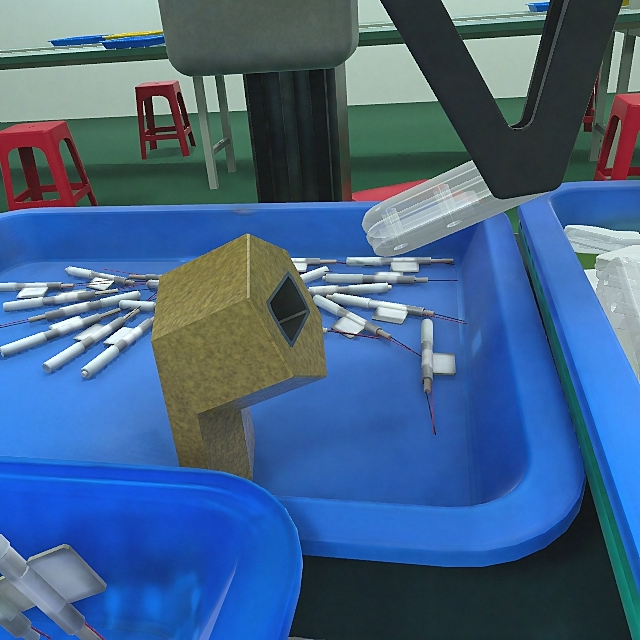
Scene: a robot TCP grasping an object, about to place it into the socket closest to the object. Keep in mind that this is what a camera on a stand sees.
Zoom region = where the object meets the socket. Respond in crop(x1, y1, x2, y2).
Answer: crop(160, 50, 500, 390)
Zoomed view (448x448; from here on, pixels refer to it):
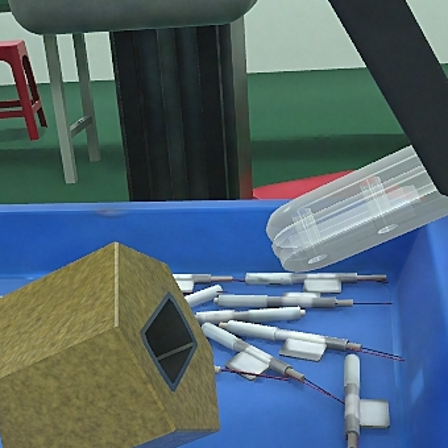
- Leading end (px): (275, 250)
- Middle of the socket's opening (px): (171, 339)
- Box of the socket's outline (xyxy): [143, 296, 195, 386]
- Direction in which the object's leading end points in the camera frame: [-0.88, 0.35, 0.33]
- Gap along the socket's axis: 28 mm
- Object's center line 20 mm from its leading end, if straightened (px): (368, 208)
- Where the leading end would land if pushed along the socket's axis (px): (156, 303)

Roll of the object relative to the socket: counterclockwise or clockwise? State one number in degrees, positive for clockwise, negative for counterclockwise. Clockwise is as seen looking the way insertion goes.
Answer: 27

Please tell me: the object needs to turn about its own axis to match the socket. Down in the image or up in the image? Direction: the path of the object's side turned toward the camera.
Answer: Down

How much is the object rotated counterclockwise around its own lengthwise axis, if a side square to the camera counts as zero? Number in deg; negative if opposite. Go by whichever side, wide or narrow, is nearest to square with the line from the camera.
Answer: -15
